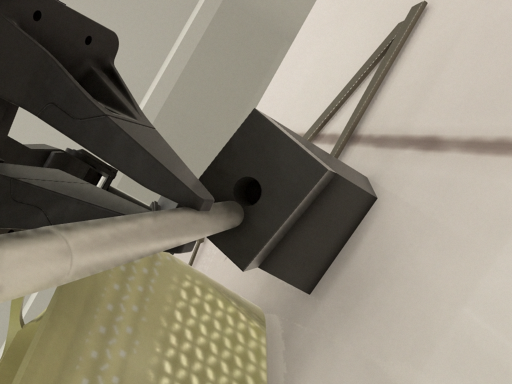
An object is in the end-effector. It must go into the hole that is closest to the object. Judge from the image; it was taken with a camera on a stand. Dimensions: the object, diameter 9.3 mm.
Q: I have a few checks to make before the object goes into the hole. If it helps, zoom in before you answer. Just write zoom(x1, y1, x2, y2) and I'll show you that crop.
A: zoom(150, 150, 280, 280)
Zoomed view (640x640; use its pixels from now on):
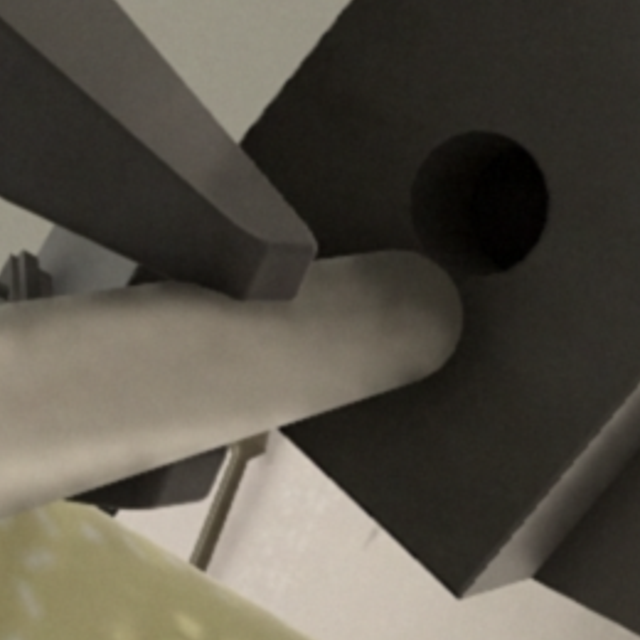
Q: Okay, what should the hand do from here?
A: Swing the object's tail end 3° toward the top of the picture and 6° further from the camera, pivoting on its leading end. Shift the object 8.3 mm toward the top of the picture and 3.5 mm nearer to the camera. Then guide it straight in.
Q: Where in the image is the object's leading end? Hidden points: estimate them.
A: (401, 315)
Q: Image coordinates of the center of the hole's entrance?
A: (478, 203)
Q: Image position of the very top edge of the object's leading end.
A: (404, 249)
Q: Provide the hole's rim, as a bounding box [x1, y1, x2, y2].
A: [410, 131, 548, 275]
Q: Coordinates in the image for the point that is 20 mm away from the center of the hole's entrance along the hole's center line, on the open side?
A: (383, 192)
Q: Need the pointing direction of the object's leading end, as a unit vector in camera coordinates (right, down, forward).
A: [0.20, -0.02, 0.98]
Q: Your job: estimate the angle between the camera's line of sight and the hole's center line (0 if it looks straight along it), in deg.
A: 18°
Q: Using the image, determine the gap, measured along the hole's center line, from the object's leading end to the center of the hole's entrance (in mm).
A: 5.4 mm
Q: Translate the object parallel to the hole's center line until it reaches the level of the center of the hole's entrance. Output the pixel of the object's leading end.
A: (426, 315)
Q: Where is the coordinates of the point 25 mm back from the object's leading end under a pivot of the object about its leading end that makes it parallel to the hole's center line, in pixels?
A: (265, 316)
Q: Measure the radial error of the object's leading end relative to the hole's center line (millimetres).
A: 9.0 mm
